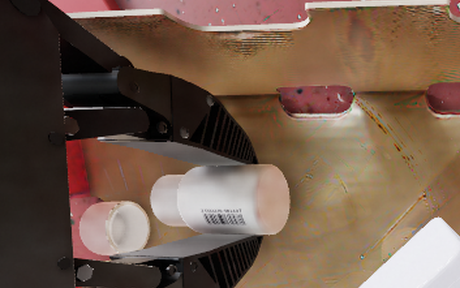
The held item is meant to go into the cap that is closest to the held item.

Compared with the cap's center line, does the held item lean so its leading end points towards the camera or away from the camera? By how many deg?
away, 8 deg
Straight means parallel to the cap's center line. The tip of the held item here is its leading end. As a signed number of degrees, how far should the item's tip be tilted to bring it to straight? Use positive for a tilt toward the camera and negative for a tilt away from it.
+8°
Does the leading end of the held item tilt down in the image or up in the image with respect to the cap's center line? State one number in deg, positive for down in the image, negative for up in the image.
-1
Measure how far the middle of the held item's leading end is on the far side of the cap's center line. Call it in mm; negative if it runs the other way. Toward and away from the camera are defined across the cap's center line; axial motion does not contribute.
-12.1
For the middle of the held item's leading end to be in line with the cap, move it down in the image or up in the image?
down
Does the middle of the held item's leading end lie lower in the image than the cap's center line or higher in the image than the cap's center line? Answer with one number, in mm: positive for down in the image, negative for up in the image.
-14.7
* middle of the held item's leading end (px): (172, 200)
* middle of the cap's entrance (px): (129, 228)
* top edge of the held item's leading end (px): (171, 175)
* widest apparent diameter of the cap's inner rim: 47 px
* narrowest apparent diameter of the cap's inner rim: 38 px
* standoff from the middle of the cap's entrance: 34.4 mm
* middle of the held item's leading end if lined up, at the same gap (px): (189, 228)
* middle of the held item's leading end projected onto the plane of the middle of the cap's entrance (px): (109, 201)
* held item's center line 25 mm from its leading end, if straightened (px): (219, 200)
